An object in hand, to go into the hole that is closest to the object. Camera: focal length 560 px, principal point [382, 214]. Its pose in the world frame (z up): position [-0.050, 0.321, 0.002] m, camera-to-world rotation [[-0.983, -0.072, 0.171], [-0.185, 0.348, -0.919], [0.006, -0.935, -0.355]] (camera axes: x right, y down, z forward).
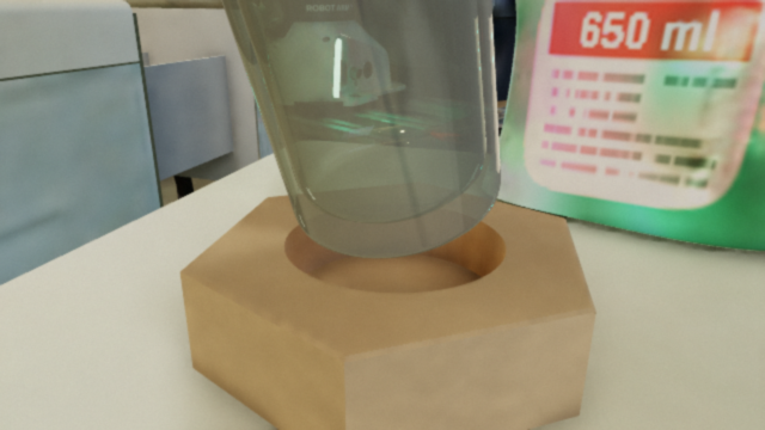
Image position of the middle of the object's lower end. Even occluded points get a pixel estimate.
[397, 194]
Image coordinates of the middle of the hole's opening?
[394, 240]
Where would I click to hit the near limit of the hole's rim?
[393, 293]
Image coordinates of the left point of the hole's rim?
[286, 238]
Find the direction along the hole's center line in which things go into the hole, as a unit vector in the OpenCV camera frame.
[-0.01, 0.93, 0.36]
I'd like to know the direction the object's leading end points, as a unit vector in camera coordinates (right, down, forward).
[0.17, 0.78, 0.60]
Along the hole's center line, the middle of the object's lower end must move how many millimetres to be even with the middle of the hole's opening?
11.7 mm
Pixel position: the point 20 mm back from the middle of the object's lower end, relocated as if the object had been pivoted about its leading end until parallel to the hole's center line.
[398, 107]
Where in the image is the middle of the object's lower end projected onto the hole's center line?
[395, 193]
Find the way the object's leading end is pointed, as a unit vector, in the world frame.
[-0.12, -0.31, -0.94]
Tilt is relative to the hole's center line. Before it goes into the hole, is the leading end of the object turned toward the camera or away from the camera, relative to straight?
away
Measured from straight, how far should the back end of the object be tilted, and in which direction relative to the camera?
17.2°, away from the camera
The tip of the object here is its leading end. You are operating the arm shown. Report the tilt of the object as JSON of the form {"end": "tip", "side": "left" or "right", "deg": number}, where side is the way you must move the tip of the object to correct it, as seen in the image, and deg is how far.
{"end": "tip", "side": "left", "deg": 9.7}
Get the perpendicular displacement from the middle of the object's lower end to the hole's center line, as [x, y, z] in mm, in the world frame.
[0.4, -0.4, 0.0]
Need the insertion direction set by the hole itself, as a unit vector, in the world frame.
[0.00, 0.00, -1.00]
